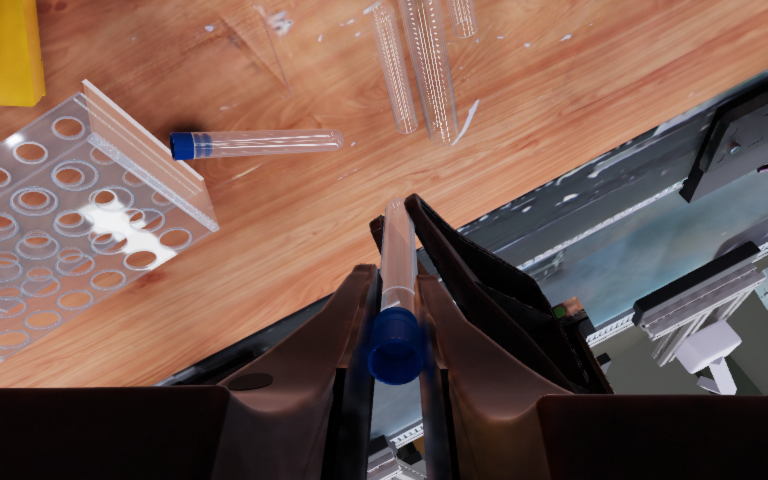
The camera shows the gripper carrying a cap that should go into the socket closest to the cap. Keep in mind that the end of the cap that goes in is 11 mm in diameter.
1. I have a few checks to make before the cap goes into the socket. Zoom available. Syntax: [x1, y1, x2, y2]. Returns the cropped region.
[320, 250, 460, 390]
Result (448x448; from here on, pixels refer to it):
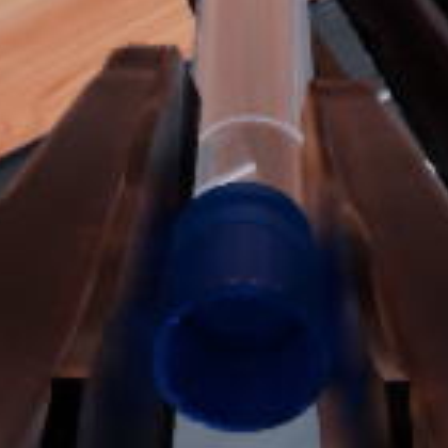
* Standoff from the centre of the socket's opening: 12 mm
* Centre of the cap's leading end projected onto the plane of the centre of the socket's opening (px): [244, 150]
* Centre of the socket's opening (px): [250, 177]
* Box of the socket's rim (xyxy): [185, 120, 315, 232]

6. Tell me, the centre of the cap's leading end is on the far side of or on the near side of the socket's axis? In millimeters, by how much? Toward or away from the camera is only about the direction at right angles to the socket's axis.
Near side, 3 mm

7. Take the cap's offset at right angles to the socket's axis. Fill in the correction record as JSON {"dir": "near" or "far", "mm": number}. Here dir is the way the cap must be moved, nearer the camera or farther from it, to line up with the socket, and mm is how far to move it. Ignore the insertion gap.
{"dir": "far", "mm": 3}
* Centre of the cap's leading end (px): [243, 230]
